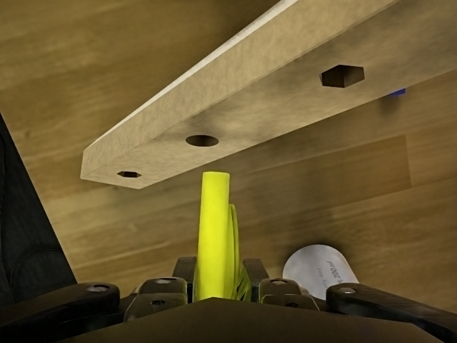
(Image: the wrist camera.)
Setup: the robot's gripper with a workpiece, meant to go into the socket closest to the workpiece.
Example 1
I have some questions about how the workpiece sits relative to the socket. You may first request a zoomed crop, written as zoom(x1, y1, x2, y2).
zoom(110, 100, 320, 310)
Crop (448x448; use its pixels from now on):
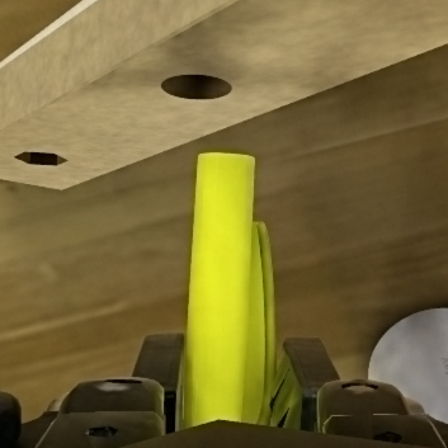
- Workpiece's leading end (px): [226, 155]
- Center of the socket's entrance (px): [196, 87]
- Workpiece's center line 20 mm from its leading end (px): [221, 263]
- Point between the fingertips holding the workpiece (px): [226, 387]
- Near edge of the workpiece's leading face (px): [227, 152]
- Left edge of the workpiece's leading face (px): [197, 154]
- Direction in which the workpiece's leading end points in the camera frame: [0.04, -0.99, 0.11]
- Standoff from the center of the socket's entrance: 15.0 mm
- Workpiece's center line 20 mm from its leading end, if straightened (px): [223, 261]

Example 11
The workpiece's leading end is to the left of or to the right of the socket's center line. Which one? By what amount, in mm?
Right, 6.2 mm

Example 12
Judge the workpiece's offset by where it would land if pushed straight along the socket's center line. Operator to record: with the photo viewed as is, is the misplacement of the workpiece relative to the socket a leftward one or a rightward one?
Rightward

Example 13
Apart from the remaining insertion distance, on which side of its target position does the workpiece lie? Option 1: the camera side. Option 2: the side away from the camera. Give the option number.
1

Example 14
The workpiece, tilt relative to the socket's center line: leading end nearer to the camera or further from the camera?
Nearer

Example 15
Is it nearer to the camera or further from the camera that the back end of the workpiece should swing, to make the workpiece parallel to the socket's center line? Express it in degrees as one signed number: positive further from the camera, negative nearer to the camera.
-10
